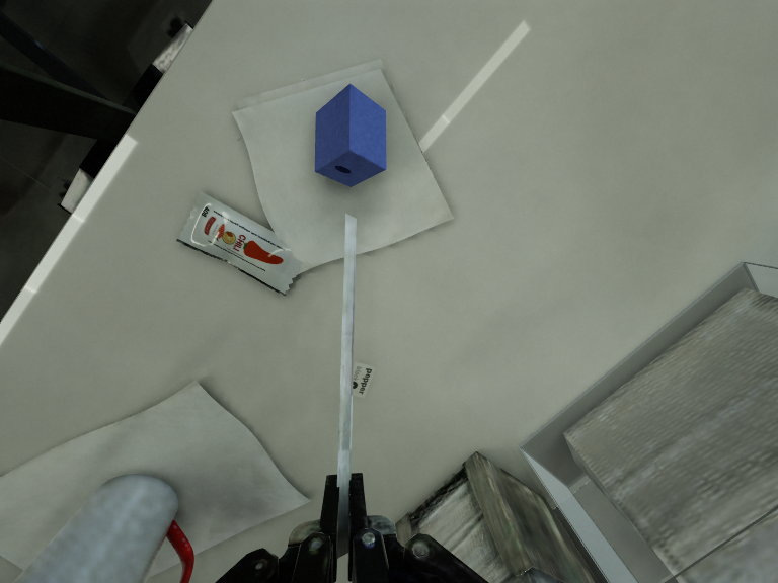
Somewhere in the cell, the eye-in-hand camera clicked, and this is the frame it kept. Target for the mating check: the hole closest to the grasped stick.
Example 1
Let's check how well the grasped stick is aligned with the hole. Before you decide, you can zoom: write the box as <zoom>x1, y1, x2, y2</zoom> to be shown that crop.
<zoom>270, 120, 420, 270</zoom>
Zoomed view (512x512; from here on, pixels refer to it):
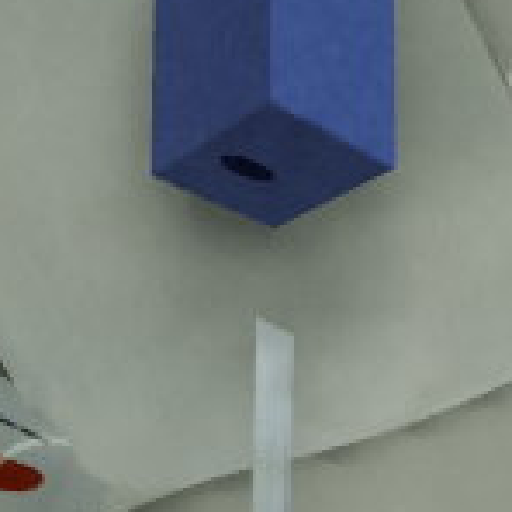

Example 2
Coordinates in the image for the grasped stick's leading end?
(275, 326)

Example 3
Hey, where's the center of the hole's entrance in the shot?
(248, 168)

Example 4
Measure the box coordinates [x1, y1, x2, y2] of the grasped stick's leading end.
[256, 317, 293, 335]

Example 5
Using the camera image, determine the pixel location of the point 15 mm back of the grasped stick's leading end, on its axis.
(273, 401)

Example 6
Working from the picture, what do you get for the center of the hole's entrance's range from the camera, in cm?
20.6 cm

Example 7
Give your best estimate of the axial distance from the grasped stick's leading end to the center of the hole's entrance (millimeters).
30.4

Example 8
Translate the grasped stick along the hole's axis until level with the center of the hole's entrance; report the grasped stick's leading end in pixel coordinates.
(275, 169)

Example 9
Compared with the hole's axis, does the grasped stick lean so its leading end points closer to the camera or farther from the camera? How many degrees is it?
9° farther
